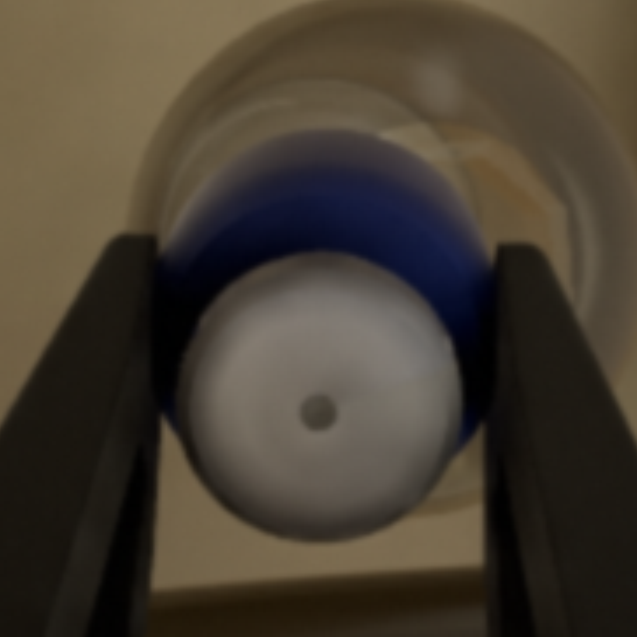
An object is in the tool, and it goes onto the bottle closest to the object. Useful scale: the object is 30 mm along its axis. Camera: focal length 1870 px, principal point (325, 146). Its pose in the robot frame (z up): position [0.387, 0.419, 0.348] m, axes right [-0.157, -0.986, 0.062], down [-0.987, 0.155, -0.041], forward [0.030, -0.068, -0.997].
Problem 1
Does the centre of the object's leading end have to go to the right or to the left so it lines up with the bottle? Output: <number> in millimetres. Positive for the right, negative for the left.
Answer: 10.3
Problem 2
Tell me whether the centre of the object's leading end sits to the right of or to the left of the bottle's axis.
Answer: Left
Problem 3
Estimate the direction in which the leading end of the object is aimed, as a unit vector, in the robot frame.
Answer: [0.20, -0.11, -0.97]
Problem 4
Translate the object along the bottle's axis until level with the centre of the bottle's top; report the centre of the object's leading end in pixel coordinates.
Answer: (324, 290)
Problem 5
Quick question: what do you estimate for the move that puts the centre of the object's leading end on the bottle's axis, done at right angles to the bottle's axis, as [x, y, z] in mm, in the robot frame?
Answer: [0.5, -10.5, 0.0]
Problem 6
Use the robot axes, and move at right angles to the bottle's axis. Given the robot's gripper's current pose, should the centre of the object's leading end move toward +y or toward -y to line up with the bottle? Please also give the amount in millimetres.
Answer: 10.5 mm -y
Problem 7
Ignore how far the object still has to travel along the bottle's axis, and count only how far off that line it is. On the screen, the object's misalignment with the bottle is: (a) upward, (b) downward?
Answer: (b) downward
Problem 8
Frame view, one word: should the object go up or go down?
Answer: up
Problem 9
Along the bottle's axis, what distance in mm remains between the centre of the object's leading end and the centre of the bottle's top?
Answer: Hard to tell from nearly end-on: roughly 0 to 9 mm. A look from the side would settle it.
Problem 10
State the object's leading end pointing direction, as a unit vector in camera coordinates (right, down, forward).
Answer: [0.02, -0.18, 0.98]
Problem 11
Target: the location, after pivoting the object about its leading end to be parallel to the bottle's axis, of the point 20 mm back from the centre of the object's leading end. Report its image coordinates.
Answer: (345, 302)
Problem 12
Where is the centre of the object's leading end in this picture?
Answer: (326, 292)
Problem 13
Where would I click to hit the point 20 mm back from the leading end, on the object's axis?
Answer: (321, 366)
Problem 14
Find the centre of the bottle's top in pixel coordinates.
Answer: (450, 263)
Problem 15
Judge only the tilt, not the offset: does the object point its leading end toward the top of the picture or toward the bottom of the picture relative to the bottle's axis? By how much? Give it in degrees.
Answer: 13 degrees up
